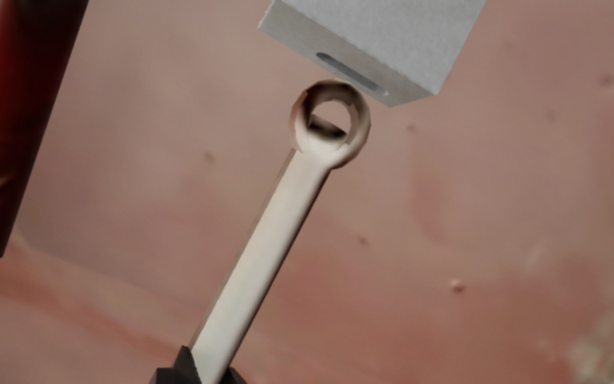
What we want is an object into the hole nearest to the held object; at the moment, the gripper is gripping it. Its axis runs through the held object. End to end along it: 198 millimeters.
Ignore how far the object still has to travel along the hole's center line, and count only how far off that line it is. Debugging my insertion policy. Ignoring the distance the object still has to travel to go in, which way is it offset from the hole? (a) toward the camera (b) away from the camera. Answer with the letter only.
a
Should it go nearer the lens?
No
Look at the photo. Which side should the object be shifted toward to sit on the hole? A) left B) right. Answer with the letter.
A
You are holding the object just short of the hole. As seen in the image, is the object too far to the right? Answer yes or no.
Yes
